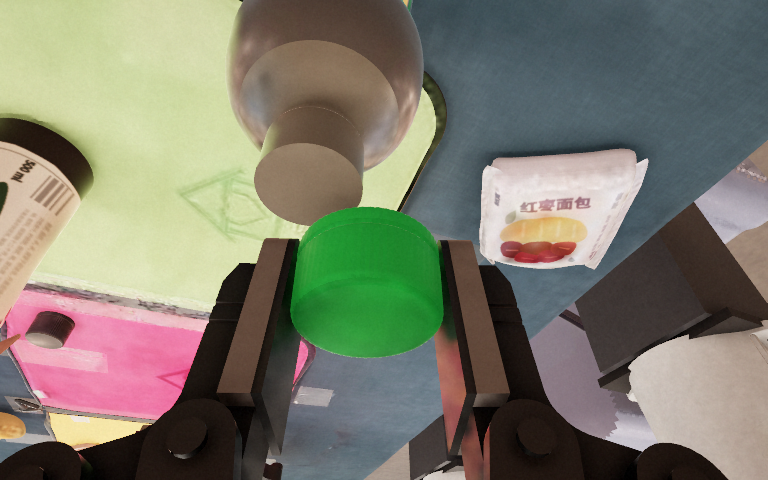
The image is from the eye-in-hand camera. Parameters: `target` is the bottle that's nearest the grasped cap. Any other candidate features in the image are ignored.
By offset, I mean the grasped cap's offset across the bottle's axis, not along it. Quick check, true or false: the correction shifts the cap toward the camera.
True
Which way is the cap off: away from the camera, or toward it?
away
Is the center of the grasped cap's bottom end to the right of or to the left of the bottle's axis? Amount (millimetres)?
14.9 mm right
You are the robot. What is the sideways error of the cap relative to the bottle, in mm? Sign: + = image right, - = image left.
+14.9 mm
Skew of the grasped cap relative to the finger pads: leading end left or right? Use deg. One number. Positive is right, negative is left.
0
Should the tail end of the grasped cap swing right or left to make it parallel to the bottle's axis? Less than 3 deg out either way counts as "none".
none
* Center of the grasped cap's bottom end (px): (368, 255)
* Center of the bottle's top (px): (309, 188)
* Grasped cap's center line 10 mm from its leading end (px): (367, 292)
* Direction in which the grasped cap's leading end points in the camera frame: [0.00, -0.73, 0.68]
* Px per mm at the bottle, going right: 4.3
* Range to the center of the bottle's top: 10.7 cm
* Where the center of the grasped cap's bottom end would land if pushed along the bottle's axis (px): (369, 203)
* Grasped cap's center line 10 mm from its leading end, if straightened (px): (368, 292)
